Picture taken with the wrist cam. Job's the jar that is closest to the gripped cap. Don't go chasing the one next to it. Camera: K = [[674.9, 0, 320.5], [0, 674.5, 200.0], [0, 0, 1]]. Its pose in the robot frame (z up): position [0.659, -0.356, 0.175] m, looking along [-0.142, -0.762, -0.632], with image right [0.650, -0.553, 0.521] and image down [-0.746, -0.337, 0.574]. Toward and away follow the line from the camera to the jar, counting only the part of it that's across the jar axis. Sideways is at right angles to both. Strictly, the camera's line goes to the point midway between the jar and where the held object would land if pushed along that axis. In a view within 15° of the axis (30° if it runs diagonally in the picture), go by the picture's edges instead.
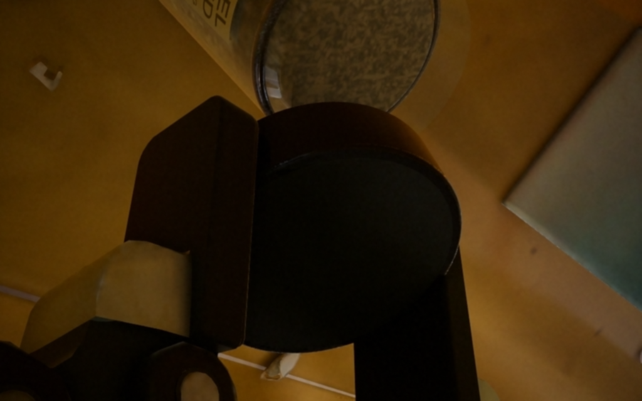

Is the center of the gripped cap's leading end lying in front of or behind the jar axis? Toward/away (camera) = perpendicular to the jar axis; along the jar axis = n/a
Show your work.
Leading end at (312, 213), jar at (386, 75)
Gap along the axis ≈ 13.4 mm
Pushed straight on, it lands at (275, 171)
Its miss has a component of 15.5 px toward the viewer
Scale that way ≈ 3.72 px/mm
Offset = 15.5 / 3.72 = 4.2 mm
Final answer: in front

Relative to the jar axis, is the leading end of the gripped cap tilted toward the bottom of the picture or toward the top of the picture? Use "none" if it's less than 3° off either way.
up

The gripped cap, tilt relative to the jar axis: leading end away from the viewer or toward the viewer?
away

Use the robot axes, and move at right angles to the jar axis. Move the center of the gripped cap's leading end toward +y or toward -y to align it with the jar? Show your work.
Move toward the bottom of the picture ≈ -26.8 mm, along [-1.00, 0.06, 0.00]
Move away from the viewer ≈ 4.2 mm, along [-0.06, -1.00, 0.00]
y: -26.8 × 0.06 + 4.2 × -1.0 = -5.8 mm
Final answer: -y

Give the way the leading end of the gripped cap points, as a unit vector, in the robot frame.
[0.19, -0.22, -0.96]

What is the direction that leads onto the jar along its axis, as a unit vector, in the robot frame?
[0.00, 0.00, -1.00]

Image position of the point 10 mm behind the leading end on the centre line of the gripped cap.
(328, 253)

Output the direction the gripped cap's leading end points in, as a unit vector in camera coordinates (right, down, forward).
[-0.26, -0.62, 0.74]

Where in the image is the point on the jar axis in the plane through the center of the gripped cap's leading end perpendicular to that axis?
(431, 110)

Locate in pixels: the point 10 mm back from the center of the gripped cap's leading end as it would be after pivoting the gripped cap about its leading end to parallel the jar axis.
(344, 250)
